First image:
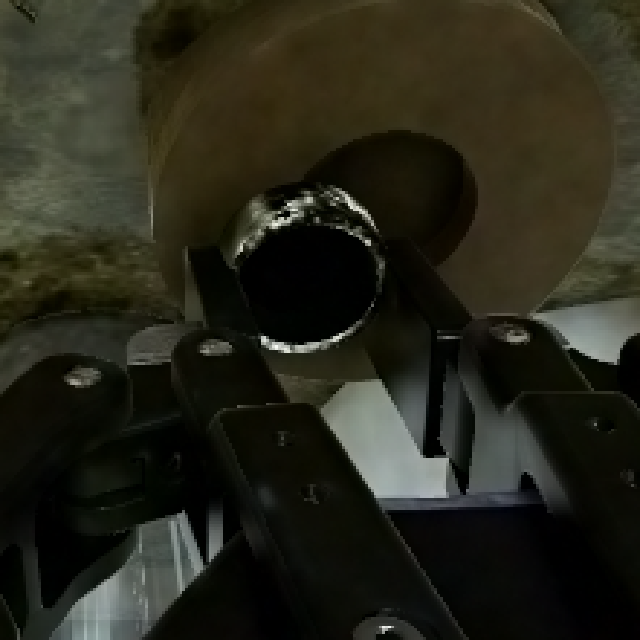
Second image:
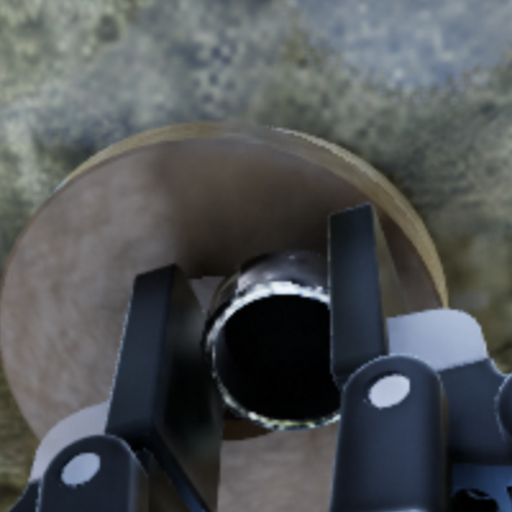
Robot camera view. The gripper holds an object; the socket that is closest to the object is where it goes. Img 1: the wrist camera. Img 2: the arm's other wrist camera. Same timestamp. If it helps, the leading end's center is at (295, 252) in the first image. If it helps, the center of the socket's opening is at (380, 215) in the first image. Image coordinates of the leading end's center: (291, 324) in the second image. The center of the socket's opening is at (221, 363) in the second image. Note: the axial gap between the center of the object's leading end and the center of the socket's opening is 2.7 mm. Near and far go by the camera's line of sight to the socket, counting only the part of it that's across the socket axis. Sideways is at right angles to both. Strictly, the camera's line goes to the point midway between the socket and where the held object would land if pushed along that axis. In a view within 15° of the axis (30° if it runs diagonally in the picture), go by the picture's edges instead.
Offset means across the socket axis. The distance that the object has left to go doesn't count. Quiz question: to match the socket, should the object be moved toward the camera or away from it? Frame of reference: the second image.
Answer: Away from it
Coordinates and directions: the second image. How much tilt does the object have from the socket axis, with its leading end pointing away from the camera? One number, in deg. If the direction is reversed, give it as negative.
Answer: -2
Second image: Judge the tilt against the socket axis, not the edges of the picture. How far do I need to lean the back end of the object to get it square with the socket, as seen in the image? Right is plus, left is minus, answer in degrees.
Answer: -3°
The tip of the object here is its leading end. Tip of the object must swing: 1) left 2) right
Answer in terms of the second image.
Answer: 2
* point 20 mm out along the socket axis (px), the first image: (414, 283)
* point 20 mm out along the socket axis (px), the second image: (202, 426)
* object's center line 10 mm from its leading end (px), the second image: (288, 356)
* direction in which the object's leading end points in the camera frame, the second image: [0.01, -0.54, 0.84]
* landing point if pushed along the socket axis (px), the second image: (293, 317)
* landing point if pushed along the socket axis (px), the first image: (292, 243)
